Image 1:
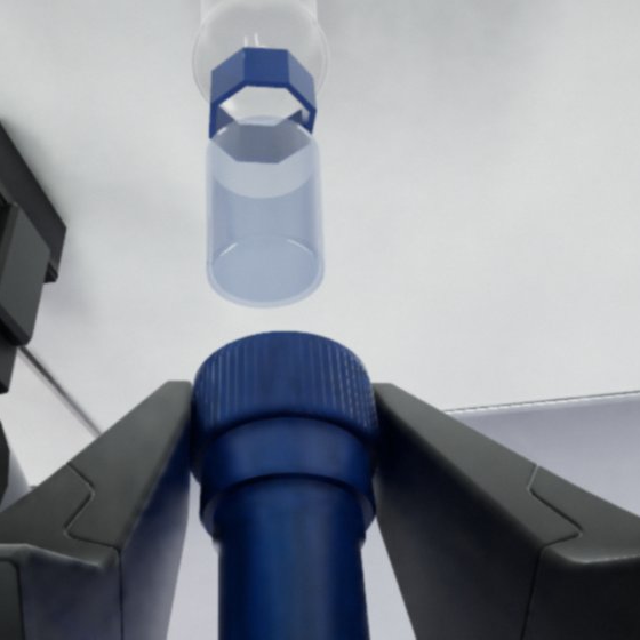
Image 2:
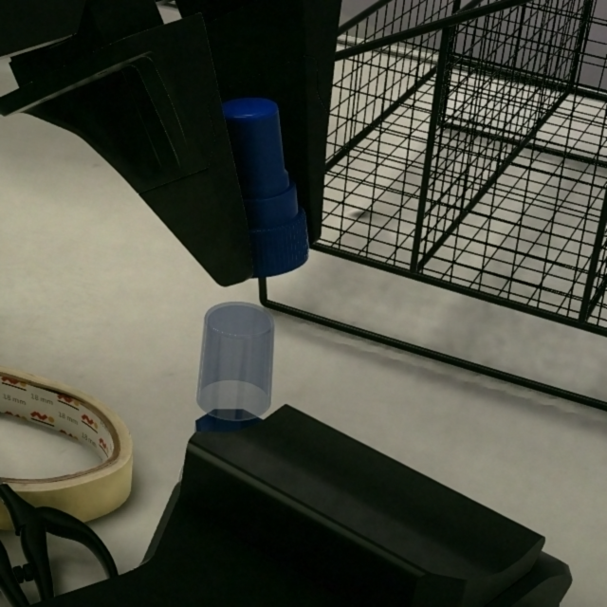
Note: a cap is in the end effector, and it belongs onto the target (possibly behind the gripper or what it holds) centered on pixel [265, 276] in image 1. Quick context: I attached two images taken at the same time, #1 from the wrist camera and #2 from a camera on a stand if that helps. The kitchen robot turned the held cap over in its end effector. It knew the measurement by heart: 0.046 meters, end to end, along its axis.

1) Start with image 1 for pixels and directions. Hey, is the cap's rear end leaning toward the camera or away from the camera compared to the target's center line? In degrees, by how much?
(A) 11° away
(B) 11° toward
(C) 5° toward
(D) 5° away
B

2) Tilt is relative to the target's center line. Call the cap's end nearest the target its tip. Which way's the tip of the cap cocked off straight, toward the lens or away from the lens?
Away

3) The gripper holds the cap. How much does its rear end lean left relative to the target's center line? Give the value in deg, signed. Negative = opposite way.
0

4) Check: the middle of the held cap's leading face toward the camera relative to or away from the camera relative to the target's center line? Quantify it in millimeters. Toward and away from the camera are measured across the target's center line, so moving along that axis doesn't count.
Away, 4.0 mm

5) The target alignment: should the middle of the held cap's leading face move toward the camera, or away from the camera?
Toward

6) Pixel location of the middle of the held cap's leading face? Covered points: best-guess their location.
[281, 390]

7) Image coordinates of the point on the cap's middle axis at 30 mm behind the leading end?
[290, 579]

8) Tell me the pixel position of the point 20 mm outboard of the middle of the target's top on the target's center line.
[268, 380]

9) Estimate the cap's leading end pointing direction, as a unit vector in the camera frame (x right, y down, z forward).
[-0.01, -0.67, 0.74]

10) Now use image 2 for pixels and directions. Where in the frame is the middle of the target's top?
[239, 317]

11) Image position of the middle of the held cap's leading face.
[259, 259]

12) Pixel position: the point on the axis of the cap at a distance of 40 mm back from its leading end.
[247, 124]

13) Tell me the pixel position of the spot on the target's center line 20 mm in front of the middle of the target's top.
[244, 257]

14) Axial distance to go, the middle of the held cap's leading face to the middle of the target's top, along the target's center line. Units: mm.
19.7 mm

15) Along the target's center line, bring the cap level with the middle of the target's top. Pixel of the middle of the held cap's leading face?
[254, 319]

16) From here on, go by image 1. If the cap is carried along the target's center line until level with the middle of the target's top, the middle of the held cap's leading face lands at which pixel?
[277, 289]
